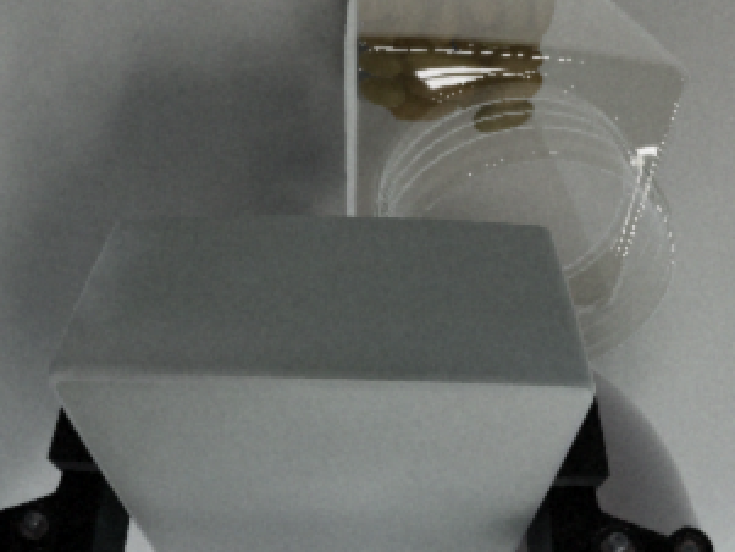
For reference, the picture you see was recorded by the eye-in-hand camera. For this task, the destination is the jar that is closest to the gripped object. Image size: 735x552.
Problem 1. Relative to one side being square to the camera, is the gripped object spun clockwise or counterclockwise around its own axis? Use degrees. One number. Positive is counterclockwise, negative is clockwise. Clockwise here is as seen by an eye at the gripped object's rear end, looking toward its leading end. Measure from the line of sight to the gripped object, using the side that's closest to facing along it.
4.5

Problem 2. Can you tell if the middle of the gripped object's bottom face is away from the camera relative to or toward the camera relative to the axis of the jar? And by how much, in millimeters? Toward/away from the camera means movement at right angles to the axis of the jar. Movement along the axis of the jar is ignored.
8.2 mm away

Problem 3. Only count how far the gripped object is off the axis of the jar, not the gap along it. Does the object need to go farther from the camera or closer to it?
Closer to the camera, by 8.2 mm.

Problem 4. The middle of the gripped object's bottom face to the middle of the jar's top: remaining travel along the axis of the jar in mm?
5.1 mm

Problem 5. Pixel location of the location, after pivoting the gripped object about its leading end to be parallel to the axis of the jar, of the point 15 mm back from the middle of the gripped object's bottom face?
(330, 446)

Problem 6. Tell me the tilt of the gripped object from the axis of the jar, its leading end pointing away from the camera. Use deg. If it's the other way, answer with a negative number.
0.0

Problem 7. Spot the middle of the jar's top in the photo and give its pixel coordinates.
(535, 284)

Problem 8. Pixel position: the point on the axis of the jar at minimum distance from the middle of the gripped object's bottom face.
(541, 308)

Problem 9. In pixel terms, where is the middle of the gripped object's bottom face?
(333, 365)

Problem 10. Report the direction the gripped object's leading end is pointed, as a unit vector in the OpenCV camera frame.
[0.05, -0.80, 0.60]

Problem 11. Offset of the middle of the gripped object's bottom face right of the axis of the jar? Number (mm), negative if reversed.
-31.7

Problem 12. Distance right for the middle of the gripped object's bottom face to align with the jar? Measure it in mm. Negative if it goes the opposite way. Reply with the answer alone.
31.7

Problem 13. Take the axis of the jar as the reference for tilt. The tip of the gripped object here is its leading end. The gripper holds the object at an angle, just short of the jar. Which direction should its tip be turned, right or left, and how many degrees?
Left, 1.6 degrees

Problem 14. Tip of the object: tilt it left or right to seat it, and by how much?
Left by 1.6°

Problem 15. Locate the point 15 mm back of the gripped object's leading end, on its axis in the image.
(327, 446)

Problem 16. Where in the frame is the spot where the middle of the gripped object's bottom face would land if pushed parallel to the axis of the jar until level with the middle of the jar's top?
(334, 341)
